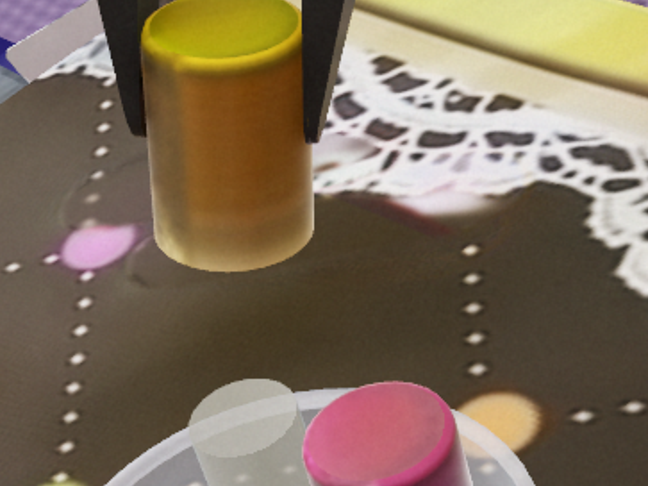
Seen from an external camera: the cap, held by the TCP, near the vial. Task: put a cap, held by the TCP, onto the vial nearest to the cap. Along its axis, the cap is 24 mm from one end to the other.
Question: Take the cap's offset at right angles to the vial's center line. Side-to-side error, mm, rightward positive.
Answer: 5.8 mm
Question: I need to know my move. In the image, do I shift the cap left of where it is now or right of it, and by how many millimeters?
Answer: Left of it, 5.8 mm
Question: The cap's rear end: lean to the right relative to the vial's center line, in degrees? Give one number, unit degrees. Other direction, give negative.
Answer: 13.2
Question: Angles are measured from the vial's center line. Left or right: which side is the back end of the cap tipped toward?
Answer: Right
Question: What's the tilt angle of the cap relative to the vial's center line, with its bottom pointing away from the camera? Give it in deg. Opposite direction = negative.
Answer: -2.7
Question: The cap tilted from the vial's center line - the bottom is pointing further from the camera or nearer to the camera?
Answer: Nearer
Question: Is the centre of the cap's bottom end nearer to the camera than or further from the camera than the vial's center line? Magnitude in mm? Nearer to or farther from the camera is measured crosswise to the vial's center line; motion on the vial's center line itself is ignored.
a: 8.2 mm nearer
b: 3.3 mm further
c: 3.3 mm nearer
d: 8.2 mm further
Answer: b
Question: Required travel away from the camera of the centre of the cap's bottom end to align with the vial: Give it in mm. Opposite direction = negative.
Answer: -3.3
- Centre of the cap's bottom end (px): [234, 228]
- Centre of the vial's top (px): [242, 417]
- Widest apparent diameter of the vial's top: 113 px
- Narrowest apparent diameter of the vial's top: 72 px
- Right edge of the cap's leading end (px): [312, 217]
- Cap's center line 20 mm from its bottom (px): [224, 56]
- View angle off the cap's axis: 58.3 deg
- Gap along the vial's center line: 22.1 mm
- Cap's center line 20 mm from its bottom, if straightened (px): [181, 72]
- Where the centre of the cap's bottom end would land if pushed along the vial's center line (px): [285, 381]
